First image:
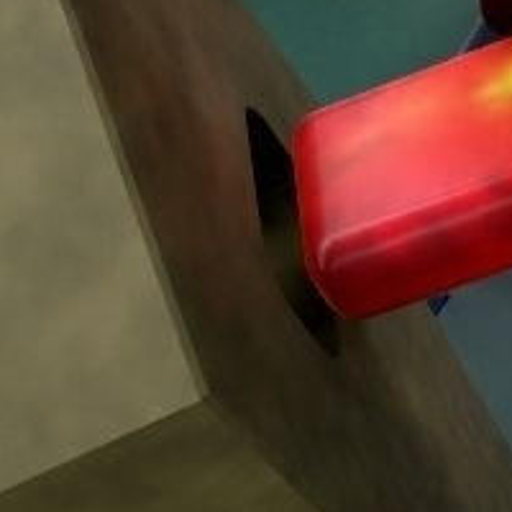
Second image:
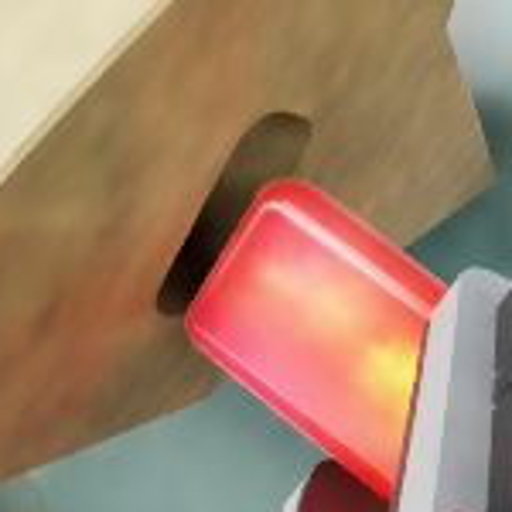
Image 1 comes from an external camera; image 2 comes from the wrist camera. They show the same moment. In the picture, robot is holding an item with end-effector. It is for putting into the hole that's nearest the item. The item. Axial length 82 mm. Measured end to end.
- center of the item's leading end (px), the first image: (304, 224)
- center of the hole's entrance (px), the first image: (291, 227)
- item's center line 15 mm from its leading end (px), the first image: (443, 173)
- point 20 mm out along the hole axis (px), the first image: (463, 141)
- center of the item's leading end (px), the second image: (229, 249)
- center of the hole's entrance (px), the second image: (232, 220)
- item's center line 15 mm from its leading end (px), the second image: (331, 331)
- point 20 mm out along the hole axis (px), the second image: (360, 331)
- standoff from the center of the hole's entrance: 2.2 mm
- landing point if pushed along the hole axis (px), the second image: (215, 237)
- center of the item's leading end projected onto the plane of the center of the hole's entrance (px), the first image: (286, 233)
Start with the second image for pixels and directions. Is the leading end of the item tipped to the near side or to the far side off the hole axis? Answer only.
near side
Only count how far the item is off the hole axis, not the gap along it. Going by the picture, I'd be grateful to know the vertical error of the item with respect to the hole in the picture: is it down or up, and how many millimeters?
Down, 2.8 mm
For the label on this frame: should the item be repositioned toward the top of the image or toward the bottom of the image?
Top
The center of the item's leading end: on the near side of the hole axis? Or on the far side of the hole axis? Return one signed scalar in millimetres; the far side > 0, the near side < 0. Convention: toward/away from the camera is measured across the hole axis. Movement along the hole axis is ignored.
-0.4
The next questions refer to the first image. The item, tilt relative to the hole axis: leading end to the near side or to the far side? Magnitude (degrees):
4 degrees to the near side
